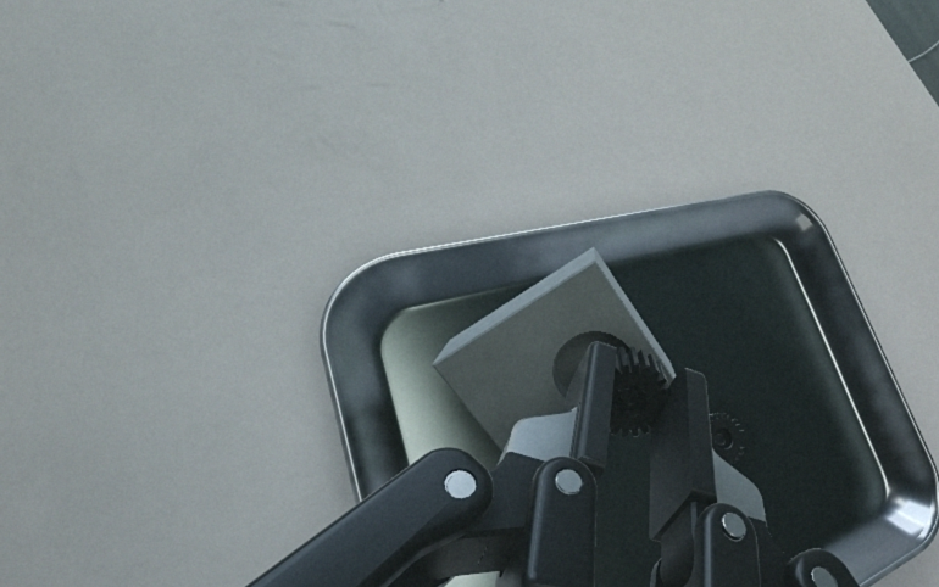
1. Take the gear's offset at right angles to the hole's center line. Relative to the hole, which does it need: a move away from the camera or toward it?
toward
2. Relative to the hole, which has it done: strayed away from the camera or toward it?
away
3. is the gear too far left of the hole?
no
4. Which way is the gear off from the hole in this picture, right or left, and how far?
Right, 8.6 mm
